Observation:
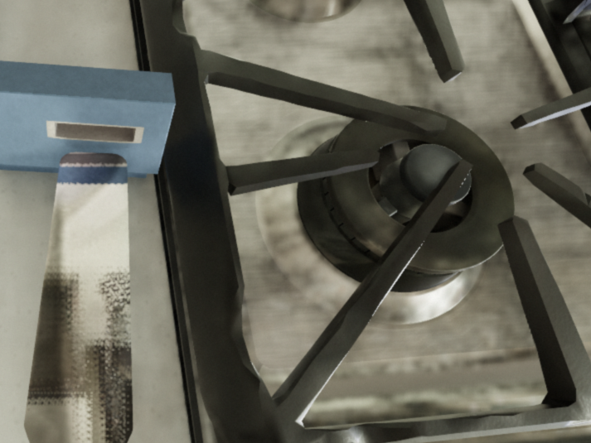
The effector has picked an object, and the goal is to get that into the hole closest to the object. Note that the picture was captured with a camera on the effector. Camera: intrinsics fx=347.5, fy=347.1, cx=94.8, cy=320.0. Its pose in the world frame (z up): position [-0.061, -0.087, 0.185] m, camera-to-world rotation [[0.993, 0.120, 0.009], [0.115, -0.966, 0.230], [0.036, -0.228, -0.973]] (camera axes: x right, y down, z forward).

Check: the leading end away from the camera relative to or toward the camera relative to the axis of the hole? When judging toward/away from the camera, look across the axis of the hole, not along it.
Away
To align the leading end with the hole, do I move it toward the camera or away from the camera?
Toward
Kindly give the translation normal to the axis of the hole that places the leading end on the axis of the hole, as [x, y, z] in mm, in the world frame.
[-0.2, 1.9, 7.2]
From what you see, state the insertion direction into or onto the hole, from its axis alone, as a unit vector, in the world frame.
[-0.08, 0.97, -0.25]
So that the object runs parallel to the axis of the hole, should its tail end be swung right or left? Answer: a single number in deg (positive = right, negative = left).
0
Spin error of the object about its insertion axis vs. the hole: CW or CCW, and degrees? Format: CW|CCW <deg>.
CCW 2
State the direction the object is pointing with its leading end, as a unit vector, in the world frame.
[-0.07, 0.97, -0.23]
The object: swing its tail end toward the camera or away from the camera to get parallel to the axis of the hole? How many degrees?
Toward, 1°
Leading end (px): (94, 153)
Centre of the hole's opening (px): (95, 132)
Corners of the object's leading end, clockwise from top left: (67, 151), (120, 153), (120, 156), (67, 153)
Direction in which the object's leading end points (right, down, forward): [0.04, -0.89, 0.45]
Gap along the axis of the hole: 4.1 mm
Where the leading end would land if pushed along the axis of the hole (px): (94, 147)
